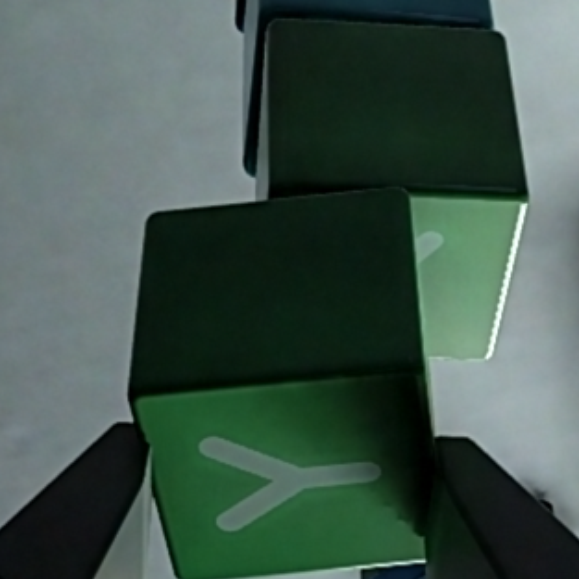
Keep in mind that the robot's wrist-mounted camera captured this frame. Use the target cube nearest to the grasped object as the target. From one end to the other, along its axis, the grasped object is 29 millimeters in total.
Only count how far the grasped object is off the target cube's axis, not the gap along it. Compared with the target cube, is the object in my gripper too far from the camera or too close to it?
It's too close to the camera.

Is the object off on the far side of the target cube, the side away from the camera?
No

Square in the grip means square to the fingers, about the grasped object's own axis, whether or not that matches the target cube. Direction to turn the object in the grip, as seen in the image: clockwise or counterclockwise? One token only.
clockwise

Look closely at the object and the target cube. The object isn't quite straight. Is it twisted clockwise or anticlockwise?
anticlockwise

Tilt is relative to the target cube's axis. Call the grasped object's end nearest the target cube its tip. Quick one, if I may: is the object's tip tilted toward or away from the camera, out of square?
Away

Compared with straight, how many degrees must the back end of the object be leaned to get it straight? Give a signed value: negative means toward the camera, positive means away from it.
+7.7°

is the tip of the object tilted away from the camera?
yes

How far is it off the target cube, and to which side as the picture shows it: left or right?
11 mm to the left

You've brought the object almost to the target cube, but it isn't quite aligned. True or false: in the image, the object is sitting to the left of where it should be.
True
